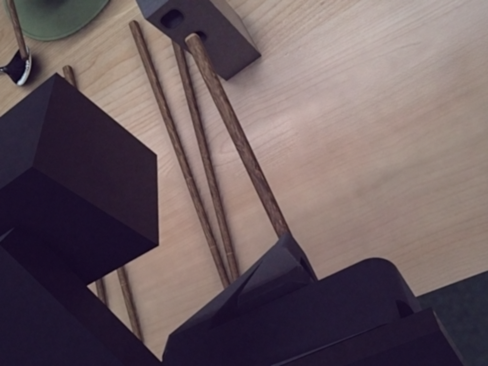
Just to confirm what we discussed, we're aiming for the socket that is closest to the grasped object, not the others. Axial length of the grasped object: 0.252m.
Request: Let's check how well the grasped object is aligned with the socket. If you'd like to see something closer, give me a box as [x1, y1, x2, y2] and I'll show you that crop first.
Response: [120, 0, 220, 100]
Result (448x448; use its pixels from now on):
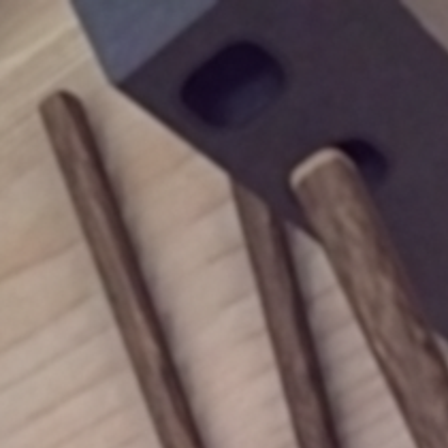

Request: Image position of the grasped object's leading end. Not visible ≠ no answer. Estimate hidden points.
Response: (321, 171)

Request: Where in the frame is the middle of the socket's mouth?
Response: (233, 85)

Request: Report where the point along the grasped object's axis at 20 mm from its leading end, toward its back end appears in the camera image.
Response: (381, 300)

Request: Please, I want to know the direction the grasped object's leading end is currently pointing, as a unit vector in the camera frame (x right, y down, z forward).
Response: [-0.39, -0.86, 0.32]

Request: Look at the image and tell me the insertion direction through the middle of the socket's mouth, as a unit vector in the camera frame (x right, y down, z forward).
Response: [-0.42, -0.85, 0.31]

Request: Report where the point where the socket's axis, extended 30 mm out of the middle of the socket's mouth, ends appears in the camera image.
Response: (327, 272)

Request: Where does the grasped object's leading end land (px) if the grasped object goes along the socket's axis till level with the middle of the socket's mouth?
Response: (268, 68)

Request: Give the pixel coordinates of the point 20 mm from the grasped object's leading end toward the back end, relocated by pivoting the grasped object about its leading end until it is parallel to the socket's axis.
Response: (387, 299)

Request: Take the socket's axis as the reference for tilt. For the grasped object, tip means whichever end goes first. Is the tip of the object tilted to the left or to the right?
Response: The tip is tilted to the right.
